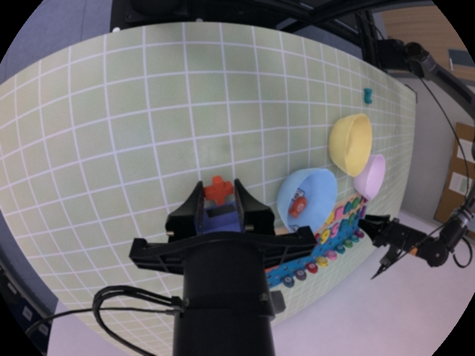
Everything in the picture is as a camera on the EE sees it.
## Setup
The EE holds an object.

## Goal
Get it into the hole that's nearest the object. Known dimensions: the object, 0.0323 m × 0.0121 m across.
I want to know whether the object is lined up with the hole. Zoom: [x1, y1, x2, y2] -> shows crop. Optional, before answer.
[170, 150, 270, 250]
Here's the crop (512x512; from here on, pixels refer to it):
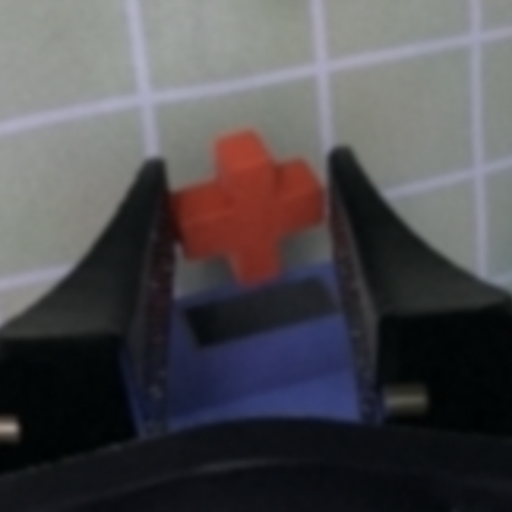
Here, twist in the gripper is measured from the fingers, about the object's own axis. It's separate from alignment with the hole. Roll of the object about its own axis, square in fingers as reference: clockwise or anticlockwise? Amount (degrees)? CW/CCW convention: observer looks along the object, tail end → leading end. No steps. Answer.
Anticlockwise, 17.4°
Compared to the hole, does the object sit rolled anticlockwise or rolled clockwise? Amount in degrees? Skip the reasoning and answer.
Clockwise, 0.5°
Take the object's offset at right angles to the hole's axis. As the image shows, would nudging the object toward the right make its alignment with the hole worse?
No
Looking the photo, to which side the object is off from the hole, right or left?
Left
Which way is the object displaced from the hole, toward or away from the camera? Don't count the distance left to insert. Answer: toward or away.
away
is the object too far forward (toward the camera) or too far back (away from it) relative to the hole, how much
too far back, 6.7 mm
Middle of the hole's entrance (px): [260, 310]
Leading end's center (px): [252, 266]
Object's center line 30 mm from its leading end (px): [244, 159]
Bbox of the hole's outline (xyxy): [182, 275, 339, 348]
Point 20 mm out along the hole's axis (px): [261, 243]
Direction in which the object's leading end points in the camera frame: [0.00, 0.82, 0.58]
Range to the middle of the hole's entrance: 21.1 cm
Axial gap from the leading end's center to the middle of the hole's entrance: 0.74 cm
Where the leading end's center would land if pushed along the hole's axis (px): [252, 290]
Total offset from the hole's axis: 0.70 cm
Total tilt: 3.8°
